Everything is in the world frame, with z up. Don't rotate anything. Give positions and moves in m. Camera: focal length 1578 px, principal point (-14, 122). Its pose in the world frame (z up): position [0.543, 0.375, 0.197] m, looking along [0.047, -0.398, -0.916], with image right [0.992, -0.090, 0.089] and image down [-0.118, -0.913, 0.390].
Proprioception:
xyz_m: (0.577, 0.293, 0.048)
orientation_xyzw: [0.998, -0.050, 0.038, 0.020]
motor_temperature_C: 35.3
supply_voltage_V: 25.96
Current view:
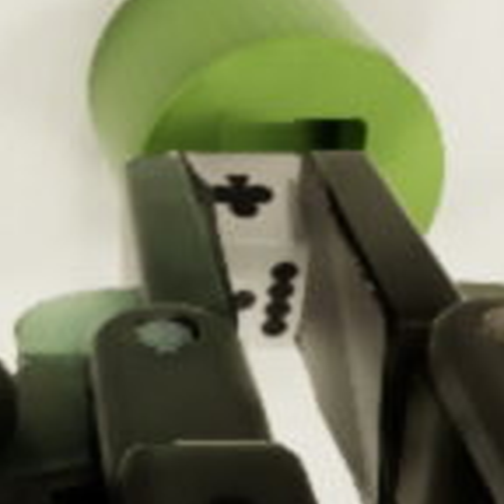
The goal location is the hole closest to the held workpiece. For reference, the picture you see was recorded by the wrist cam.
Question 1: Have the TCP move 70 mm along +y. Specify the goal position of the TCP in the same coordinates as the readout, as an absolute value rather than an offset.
(0.577, 0.363, 0.048)

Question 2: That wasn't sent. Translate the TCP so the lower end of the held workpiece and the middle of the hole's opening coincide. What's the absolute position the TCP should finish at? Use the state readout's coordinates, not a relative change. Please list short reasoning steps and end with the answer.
Now at (0.577, 0.293, 0.048)
Move by (0.009, -0.001, -0.003)
x: 0.577 + 0.009 = 0.586
y: 0.293 - 0.001 = 0.292
z: 0.048 - 0.003 = 0.045
Answer: (0.586, 0.292, 0.045)
